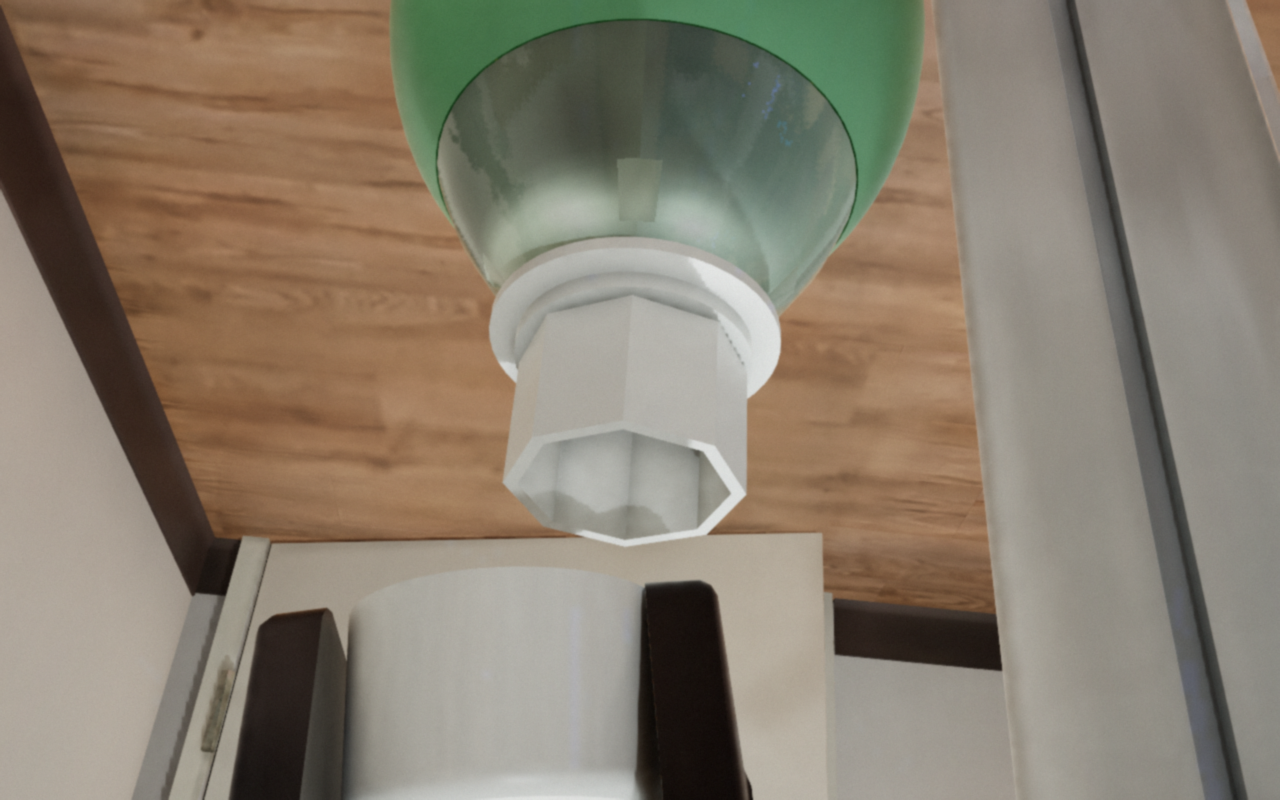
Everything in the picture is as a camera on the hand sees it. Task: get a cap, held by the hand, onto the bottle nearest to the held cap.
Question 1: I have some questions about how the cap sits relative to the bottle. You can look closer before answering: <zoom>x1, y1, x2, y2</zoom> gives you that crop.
<zoom>270, 100, 970, 800</zoom>
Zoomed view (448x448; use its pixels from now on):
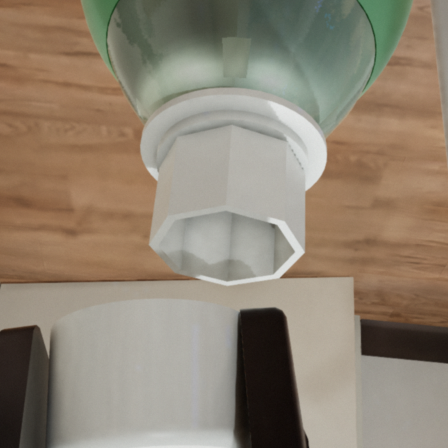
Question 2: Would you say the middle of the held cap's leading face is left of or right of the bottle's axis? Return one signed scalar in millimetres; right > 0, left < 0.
-10.1
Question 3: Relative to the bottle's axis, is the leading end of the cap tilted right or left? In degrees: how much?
Left, 8 deg
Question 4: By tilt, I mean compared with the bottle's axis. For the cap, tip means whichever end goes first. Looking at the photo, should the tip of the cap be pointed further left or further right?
It should be pointed further right.
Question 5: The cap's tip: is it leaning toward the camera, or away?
toward
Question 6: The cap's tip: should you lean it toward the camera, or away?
away
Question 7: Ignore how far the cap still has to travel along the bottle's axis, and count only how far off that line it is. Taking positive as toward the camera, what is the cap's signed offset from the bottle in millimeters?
-3.0 mm
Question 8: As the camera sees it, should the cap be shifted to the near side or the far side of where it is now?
the near side
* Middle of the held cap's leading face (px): (152, 331)
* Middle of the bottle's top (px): (227, 249)
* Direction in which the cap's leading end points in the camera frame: [-0.06, -0.89, 0.45]
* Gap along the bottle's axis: 14.0 mm
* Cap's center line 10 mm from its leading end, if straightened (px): (143, 395)
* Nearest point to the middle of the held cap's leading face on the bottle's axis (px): (220, 330)
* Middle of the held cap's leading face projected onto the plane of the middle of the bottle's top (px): (163, 252)
